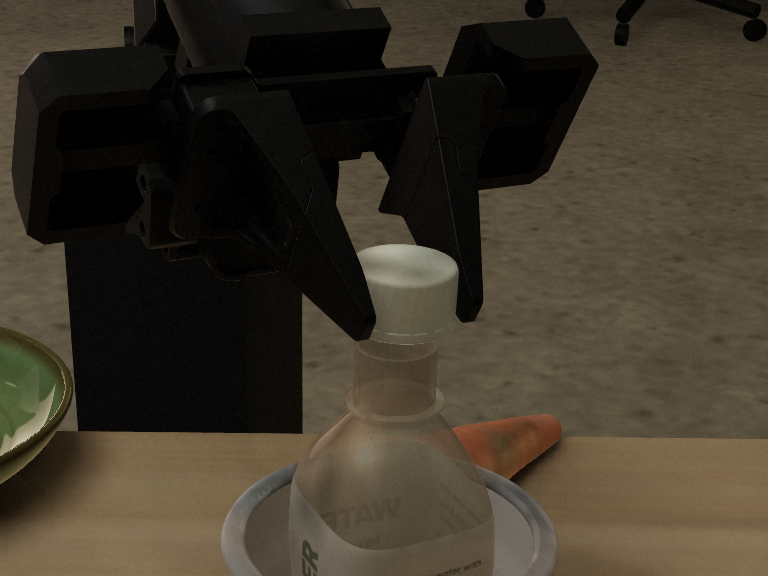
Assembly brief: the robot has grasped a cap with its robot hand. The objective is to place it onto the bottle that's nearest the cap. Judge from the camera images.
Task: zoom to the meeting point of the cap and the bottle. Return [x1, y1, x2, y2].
[340, 230, 500, 390]
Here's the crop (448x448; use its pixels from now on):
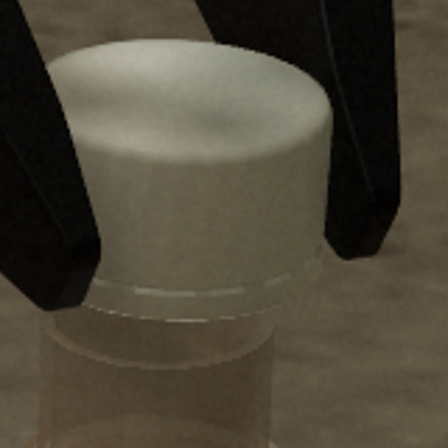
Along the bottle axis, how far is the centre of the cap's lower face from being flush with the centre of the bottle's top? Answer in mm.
4.0 mm
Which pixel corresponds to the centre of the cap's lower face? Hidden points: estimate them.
(170, 256)
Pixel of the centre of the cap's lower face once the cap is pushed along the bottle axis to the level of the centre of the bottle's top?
(169, 290)
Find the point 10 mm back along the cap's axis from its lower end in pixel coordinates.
(175, 170)
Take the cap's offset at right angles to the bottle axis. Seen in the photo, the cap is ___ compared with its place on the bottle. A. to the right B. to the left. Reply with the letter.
A
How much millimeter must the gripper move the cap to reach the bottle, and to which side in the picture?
1.2 mm to the left
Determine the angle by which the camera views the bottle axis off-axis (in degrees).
64.7
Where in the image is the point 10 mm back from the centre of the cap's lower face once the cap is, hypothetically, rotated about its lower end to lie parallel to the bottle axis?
(172, 170)
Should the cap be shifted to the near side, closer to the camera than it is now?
Yes
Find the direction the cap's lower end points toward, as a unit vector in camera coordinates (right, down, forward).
[-0.05, 0.92, 0.40]
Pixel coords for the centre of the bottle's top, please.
(157, 316)
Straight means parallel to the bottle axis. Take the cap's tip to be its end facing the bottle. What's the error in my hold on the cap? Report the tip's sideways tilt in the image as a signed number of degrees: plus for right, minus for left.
-1.6°
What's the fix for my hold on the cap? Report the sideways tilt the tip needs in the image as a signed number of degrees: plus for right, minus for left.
1.6°
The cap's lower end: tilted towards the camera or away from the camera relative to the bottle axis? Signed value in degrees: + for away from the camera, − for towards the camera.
0.4
